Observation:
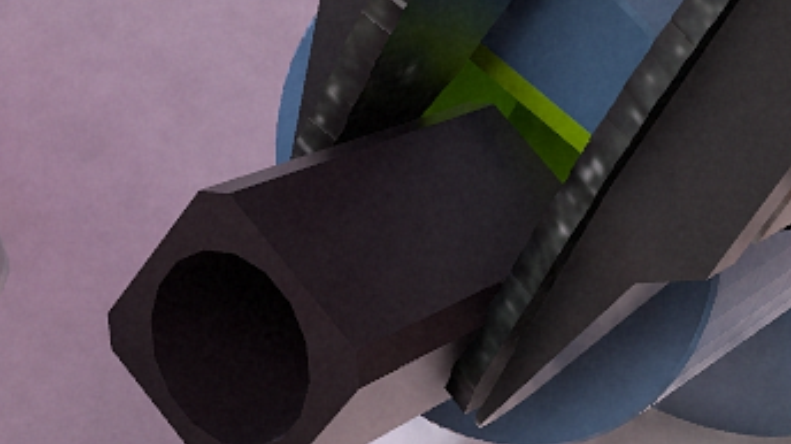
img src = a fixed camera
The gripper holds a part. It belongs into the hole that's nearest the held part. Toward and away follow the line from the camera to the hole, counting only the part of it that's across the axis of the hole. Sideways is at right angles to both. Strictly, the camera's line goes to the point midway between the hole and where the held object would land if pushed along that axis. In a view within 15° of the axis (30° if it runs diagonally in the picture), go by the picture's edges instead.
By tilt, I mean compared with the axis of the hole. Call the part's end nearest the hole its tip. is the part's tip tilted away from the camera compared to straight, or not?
no

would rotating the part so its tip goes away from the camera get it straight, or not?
yes

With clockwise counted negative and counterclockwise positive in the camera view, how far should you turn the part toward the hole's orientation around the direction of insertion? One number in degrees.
+10°

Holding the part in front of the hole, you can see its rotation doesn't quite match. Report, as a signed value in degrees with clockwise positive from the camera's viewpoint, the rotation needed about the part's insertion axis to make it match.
-10 degrees

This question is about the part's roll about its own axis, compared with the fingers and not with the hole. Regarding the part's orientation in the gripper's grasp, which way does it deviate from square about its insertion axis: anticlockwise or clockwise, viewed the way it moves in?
Clockwise

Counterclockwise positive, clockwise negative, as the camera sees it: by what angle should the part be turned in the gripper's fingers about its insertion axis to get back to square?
6°

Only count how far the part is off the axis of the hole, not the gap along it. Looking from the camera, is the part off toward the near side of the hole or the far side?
Near side

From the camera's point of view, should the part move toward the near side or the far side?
Toward the far side.

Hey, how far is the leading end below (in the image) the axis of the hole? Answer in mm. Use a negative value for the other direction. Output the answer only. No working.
4

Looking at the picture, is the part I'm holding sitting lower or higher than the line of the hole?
lower

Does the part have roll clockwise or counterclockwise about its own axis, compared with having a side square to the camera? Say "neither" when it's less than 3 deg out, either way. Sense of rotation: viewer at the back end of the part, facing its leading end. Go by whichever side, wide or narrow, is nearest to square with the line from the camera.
counterclockwise

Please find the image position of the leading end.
(500, 229)

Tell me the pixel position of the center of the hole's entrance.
(483, 198)

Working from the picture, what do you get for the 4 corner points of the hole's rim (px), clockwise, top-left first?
(450, 44), (617, 183), (514, 349), (358, 211)

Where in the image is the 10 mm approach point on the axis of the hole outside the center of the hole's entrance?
(425, 222)

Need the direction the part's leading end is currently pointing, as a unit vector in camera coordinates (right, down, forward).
[0.46, -0.19, 0.87]

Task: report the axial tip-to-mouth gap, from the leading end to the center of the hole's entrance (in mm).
2 mm

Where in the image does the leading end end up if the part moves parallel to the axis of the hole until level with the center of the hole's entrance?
(508, 225)
